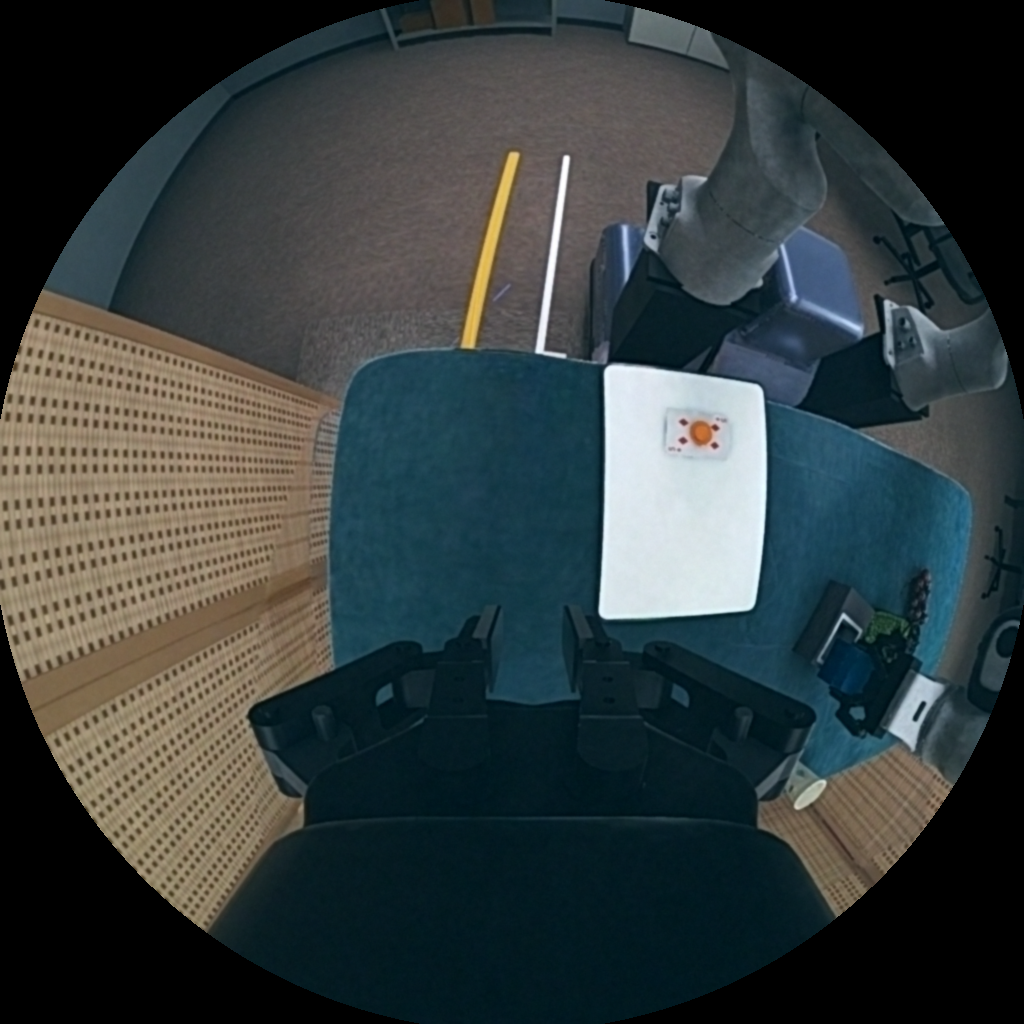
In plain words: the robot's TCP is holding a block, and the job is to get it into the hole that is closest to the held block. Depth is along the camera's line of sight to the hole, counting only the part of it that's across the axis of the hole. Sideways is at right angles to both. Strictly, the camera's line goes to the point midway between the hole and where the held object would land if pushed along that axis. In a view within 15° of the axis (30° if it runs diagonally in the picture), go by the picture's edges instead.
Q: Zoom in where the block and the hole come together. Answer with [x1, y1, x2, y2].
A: [750, 610, 900, 760]
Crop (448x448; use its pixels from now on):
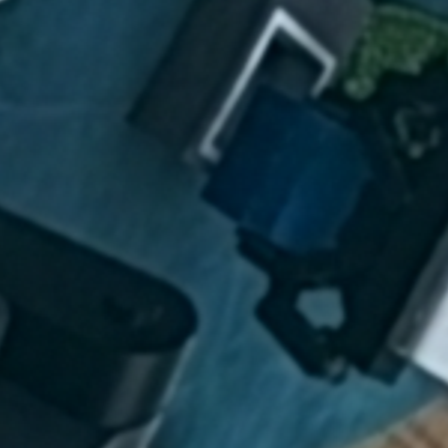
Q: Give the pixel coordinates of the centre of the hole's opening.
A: (271, 104)
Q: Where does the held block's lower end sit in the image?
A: (260, 157)
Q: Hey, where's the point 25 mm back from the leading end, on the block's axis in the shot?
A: (289, 173)
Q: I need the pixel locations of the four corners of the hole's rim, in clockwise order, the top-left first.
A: (277, 22), (327, 66), (263, 180), (209, 144)
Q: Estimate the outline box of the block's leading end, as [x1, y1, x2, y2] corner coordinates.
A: [196, 81, 319, 227]
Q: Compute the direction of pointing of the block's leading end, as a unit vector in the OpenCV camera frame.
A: [0.16, 0.02, 0.99]
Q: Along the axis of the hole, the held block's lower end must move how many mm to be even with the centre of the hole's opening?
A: 8 mm
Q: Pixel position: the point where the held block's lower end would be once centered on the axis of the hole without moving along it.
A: (281, 110)
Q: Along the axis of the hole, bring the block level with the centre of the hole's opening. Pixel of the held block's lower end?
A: (251, 151)
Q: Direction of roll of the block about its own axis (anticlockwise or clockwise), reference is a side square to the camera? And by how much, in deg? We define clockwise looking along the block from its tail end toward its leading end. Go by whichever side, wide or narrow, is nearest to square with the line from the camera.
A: 0°
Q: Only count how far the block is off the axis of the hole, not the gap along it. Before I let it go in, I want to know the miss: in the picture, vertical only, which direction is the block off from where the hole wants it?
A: Down
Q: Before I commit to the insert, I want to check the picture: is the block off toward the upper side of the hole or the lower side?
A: It's off toward the lower side in the picture.
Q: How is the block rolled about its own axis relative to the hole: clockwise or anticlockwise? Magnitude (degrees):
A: 3° anticlockwise
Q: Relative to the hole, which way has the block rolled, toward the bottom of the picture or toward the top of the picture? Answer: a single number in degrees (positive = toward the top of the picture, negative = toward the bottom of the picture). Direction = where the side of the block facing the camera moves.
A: -3
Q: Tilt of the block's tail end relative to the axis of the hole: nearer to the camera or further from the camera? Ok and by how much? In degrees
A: 8° nearer
